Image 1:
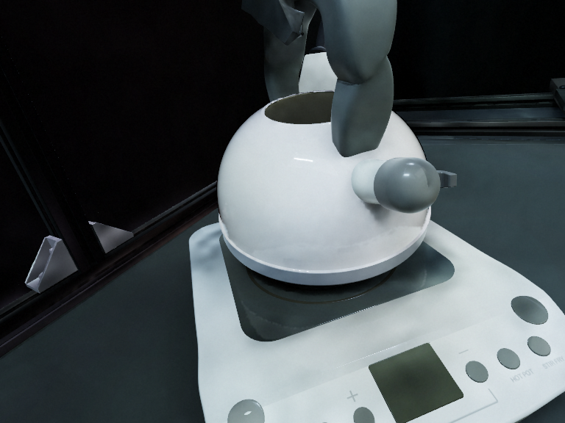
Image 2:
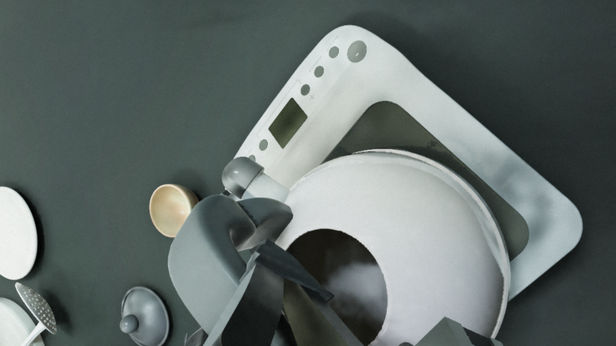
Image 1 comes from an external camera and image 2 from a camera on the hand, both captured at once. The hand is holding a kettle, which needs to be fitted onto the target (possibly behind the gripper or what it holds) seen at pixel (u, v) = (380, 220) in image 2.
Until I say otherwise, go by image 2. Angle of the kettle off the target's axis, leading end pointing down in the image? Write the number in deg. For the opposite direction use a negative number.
5.7
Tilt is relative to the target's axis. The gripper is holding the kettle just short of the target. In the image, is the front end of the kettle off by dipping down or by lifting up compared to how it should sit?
down
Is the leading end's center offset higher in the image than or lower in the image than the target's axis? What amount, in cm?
Lower, 2.01 cm
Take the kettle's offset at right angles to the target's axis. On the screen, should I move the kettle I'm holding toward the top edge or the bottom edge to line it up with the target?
top
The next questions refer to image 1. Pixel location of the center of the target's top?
(321, 253)
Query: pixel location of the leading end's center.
(320, 211)
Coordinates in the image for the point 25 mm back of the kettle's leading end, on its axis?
(318, 176)
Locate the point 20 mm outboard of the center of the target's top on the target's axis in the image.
(318, 224)
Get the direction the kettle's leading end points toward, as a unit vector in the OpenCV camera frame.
[0.11, 0.82, 0.57]
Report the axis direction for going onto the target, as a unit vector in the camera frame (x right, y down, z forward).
[0.14, 0.88, 0.45]
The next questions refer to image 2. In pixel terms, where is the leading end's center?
(386, 263)
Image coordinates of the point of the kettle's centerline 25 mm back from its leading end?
(368, 272)
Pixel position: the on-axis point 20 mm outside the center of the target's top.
(370, 227)
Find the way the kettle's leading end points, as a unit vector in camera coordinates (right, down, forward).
[0.52, 0.00, 0.86]
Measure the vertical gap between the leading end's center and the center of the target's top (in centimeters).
1.69 cm
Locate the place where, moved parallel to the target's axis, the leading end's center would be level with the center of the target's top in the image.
(394, 255)
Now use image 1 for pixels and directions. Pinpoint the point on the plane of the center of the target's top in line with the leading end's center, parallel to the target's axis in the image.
(322, 234)
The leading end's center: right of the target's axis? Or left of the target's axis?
Right
